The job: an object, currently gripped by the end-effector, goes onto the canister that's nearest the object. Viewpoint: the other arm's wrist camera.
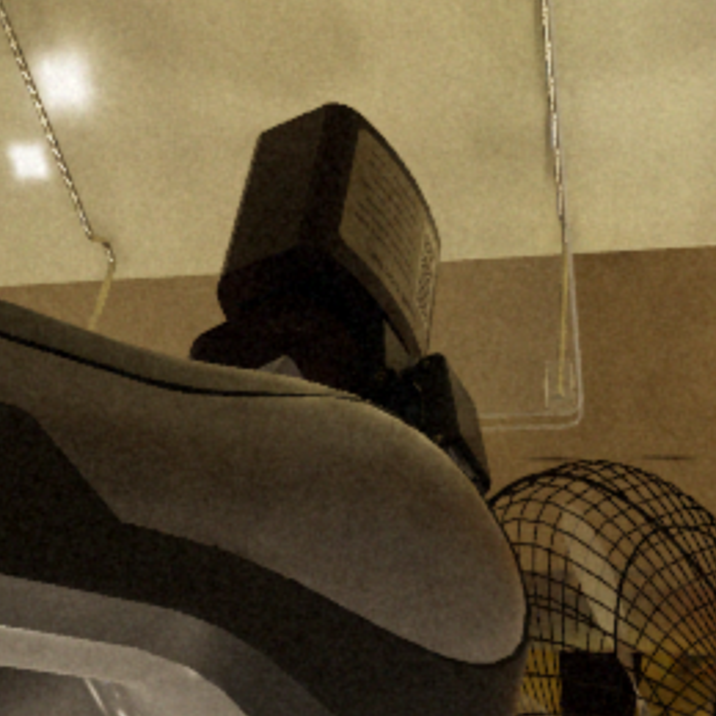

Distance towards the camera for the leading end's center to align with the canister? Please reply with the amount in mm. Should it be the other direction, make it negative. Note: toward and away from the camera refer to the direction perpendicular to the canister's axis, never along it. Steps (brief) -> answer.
Leading end at (308, 416), canister at (322, 343)
Gap along the axis ≈ 43.3 mm
Pushed straight on, it lands at (322, 343)
Its miss has a component of 0.4 px closer to the camera
Scale that way ≈ 1.82 px/mm
Offset = 0.4 / 1.82 = 0.2 mm
So: -0.2
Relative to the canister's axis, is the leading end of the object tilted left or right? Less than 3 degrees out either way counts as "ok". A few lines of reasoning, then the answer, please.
Leading end at (308, 416)
10 mm back along its center line: (306, 429)
If it were straight, that would be at (304, 434)
The difference has a component of 0.5 px right
At about 2.6 px/mm, that's 0.5 / 2.6 = 0.2 mm
Its rear end leans asin(0.2 / 10) = 1° that way, so its leading end points left
So: ok
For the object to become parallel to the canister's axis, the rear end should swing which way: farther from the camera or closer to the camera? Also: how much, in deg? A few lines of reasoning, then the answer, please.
Leading end at (308, 416)
10 mm back along its center line: (306, 429)
If it were straight, that would be at (304, 434)
The difference has a component of 4.7 px closer to the camera
At about 1.8 px/mm, that's 4.7 / 1.8 = 2.6 mm
Its rear end leans asin(2.6 / 10) = 15° that way, so its leading end points farther from the camera
So: 15 degrees farther
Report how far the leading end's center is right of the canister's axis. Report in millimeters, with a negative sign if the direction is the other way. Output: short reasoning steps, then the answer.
Leading end at (308, 416), canister at (322, 343)
Gap along the axis ≈ 43.3 mm
Pushed straight on, it lands at (322, 343)
Its miss has a component of 0.4 px left
Scale that way ≈ 2.46 px/mm
Offset = 0.4 / 2.46 = 0.2 mm
So: -0.2
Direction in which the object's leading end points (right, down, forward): [-0.05, -0.63, 0.77]
